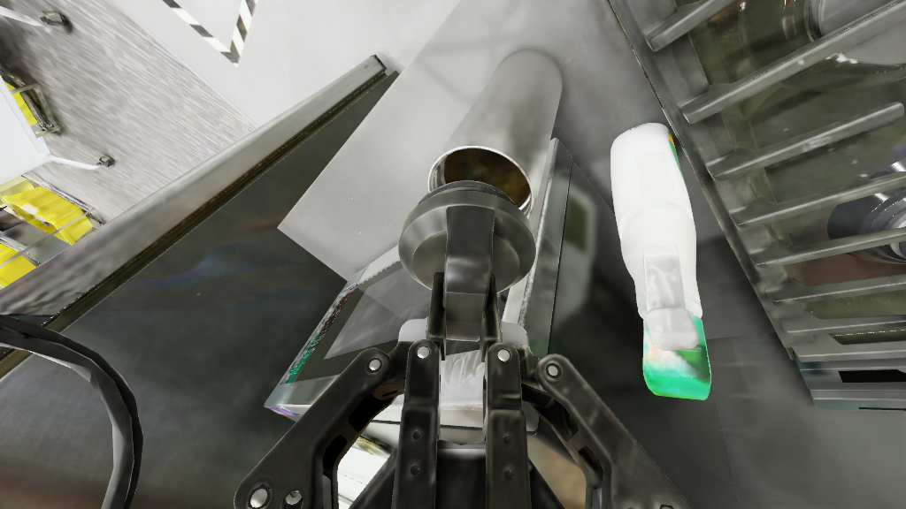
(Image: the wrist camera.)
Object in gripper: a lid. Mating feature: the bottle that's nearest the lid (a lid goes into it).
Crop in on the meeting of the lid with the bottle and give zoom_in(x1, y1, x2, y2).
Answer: zoom_in(250, 80, 580, 410)
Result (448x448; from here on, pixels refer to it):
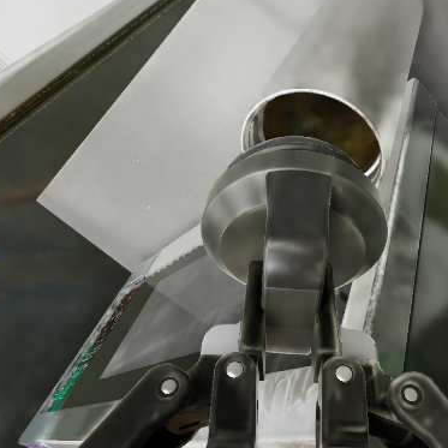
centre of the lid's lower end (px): (294, 192)
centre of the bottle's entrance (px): (309, 158)
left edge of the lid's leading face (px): (227, 175)
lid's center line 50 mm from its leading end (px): (290, 282)
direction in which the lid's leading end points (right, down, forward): [0.06, -0.74, 0.67]
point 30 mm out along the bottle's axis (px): (292, 197)
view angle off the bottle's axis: 39°
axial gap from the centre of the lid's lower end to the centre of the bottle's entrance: 27.8 mm
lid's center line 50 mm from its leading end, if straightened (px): (257, 278)
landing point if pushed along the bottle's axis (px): (310, 156)
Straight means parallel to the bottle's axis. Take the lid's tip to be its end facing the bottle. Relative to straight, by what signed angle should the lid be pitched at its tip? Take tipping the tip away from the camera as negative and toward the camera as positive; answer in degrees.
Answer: +4°
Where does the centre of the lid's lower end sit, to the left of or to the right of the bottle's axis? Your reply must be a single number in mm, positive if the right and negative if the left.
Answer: 0.2
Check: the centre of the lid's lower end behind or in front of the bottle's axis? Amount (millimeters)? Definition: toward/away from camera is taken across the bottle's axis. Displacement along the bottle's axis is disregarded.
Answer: in front, 1.1 mm
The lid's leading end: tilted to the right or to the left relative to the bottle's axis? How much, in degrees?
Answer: left, 14°
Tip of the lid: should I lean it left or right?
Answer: Right.
